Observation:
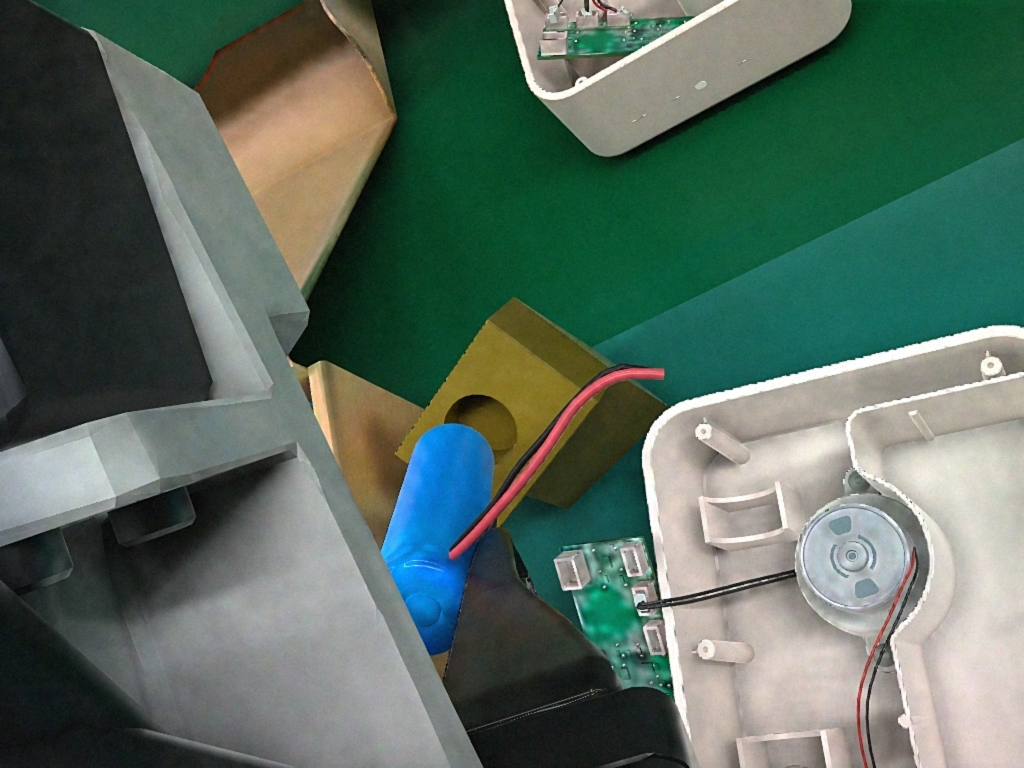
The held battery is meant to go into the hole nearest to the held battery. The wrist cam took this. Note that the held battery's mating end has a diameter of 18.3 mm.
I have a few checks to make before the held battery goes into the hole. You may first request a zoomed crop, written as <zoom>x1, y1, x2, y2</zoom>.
<zoom>200, 280, 620, 700</zoom>
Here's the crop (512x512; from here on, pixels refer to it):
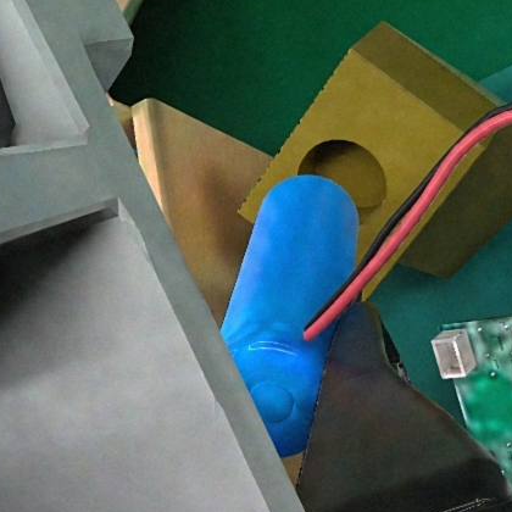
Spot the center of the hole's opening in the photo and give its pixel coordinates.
(341, 183)
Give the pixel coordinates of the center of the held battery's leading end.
(309, 220)
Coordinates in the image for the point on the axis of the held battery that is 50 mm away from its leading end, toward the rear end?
(281, 348)
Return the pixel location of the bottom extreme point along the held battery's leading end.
(309, 266)
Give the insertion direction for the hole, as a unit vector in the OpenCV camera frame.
[0.26, -0.30, 0.92]
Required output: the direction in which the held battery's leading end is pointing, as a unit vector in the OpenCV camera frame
[0.02, -0.30, 0.95]
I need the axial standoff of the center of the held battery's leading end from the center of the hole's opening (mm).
28.8 mm
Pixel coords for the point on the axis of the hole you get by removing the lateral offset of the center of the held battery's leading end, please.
(296, 237)
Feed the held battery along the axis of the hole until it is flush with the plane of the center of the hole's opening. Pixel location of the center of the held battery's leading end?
(353, 167)
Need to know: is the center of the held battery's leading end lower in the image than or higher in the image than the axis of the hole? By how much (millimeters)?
higher, 3.7 mm
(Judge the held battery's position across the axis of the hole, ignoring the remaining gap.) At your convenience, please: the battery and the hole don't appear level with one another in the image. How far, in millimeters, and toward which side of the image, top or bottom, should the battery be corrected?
Toward the bottom, 3.7 mm
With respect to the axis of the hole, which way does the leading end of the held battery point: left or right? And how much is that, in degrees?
left, 14°
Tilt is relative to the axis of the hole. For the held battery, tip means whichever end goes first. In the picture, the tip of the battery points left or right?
left
